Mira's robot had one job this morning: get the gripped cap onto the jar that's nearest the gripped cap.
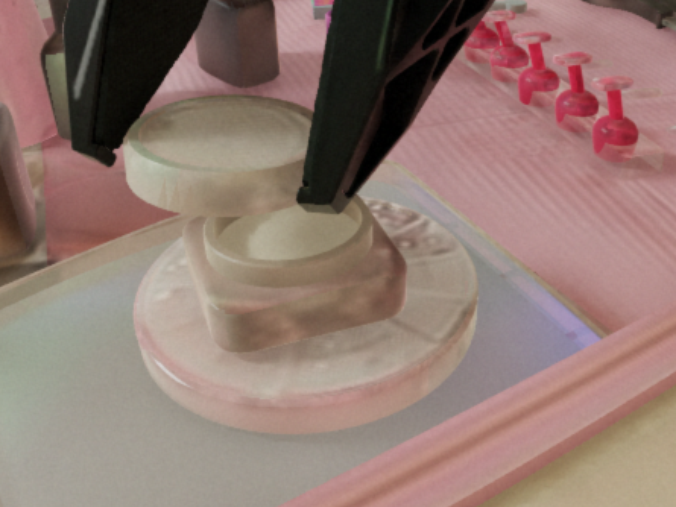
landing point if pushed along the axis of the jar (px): [236, 216]
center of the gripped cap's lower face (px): [228, 168]
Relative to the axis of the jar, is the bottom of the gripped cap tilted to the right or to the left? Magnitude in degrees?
6 degrees left
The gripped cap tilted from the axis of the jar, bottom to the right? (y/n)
no
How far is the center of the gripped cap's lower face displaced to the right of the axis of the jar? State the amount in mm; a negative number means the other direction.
-8
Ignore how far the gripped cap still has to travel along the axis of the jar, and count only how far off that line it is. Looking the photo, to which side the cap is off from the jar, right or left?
Left
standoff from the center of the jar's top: 9 mm
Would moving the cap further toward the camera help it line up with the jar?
Yes
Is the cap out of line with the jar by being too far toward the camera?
No
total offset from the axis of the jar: 8 mm
